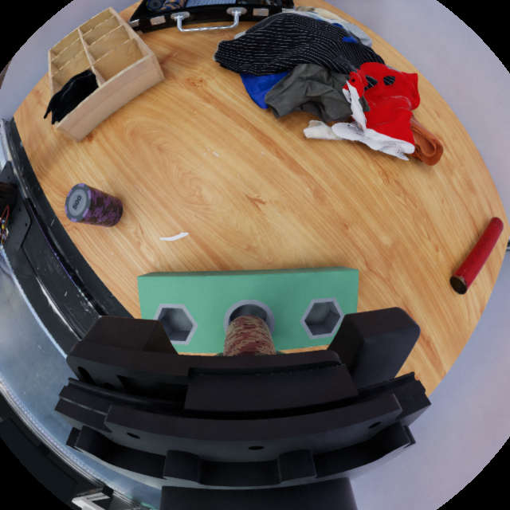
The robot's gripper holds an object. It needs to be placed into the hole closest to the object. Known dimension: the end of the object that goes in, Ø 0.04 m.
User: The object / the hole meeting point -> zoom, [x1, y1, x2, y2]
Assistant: [200, 280, 300, 380]
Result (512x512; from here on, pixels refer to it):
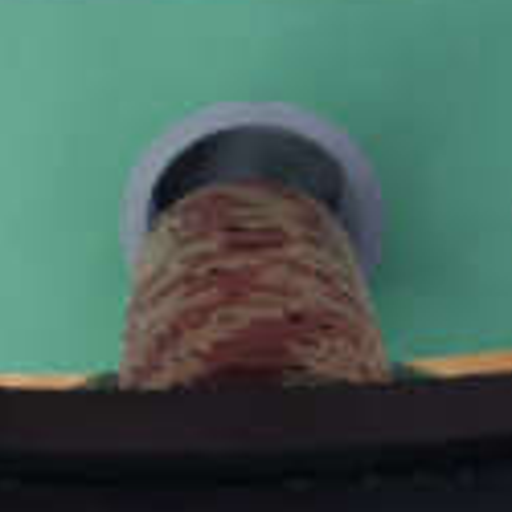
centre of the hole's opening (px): (253, 228)
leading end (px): (246, 281)
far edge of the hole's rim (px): (265, 324)
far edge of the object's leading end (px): (258, 375)
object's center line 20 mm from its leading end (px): (250, 332)
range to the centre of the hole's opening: 20.9 cm
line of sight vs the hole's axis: 21 degrees
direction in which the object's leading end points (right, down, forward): [-0.06, -0.06, 1.00]
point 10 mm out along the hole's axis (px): (256, 247)
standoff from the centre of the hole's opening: 11.9 mm
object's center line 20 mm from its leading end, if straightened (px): (251, 329)
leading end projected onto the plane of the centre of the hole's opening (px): (244, 257)
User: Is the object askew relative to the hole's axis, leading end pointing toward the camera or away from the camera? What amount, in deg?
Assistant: 1 degree toward
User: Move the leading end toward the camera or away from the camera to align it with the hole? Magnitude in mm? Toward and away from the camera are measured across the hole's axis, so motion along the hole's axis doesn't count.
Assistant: 5.7 mm toward
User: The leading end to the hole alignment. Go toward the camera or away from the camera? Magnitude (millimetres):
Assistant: 5.7 mm toward
